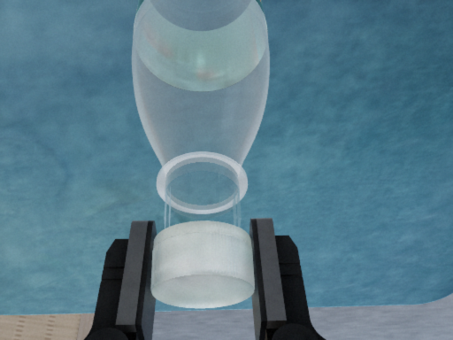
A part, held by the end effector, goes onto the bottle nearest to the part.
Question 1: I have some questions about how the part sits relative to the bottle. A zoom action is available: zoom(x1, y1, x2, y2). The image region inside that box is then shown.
zoom(120, 180, 280, 340)
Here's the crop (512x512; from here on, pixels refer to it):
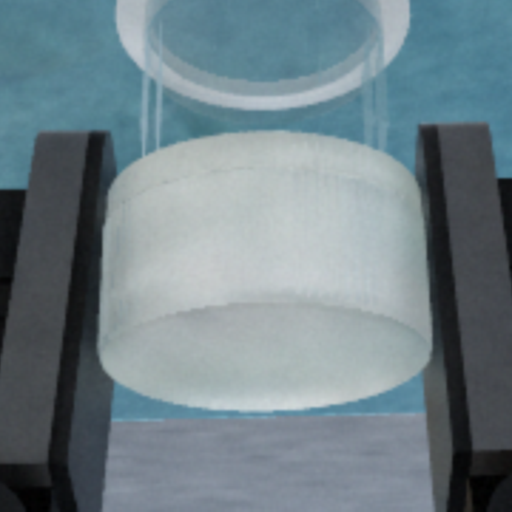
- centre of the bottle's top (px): x=264, y=151
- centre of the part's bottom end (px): x=264, y=199
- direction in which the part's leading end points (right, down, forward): [-0.03, -0.84, 0.53]
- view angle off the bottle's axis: 54°
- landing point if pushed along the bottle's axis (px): x=264, y=162
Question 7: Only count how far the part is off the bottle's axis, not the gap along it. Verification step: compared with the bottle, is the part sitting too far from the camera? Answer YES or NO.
YES
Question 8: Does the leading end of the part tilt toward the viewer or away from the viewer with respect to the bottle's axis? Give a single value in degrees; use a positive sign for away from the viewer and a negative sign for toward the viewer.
-10
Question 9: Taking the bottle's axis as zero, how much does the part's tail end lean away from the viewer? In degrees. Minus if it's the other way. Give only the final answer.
10
